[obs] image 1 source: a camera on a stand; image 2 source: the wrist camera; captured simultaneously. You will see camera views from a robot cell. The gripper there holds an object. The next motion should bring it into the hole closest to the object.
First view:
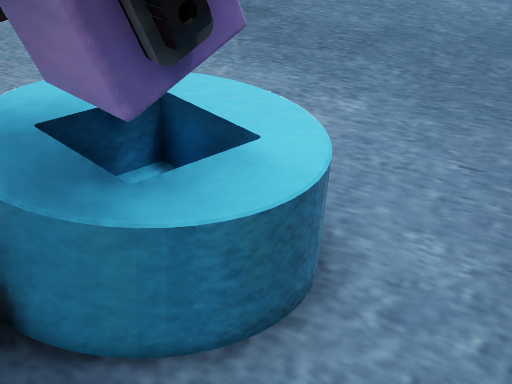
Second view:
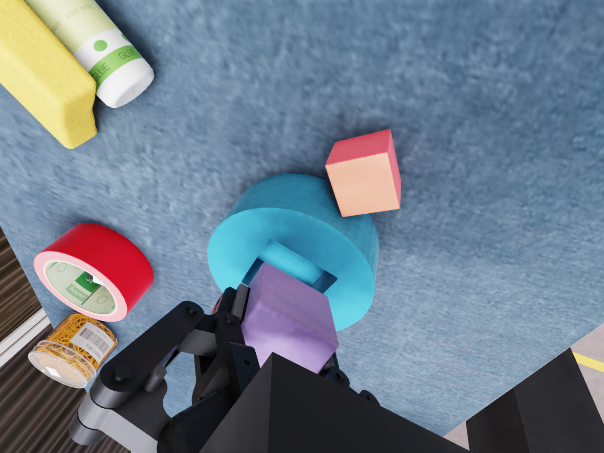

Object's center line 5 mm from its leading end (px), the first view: [139, 43]
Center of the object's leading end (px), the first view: [145, 56]
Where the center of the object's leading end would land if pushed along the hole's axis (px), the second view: [287, 279]
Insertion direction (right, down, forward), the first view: [-0.07, 0.88, 0.47]

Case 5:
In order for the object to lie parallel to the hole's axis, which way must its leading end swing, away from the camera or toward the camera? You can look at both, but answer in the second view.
Toward
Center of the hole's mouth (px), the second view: [286, 280]
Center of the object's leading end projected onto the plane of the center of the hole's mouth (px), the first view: [145, 131]
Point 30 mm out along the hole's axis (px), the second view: [273, 312]
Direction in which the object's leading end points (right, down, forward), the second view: [-0.05, -0.30, 0.95]
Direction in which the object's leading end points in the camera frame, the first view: [0.30, 0.69, 0.66]
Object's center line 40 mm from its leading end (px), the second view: [274, 347]

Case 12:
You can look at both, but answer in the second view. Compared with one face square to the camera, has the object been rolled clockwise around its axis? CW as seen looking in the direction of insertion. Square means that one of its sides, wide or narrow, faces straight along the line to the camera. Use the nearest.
Yes
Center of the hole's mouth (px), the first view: [148, 131]

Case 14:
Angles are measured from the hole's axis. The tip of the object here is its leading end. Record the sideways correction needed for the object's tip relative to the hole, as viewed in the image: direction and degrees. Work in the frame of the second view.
Right, 10°

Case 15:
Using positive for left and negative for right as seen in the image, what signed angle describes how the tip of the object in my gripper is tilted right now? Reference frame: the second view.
10°

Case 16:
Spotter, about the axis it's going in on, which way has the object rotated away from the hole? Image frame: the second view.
Clockwise

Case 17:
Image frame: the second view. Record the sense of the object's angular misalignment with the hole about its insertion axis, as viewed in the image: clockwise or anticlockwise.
clockwise
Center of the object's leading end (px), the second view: [276, 308]
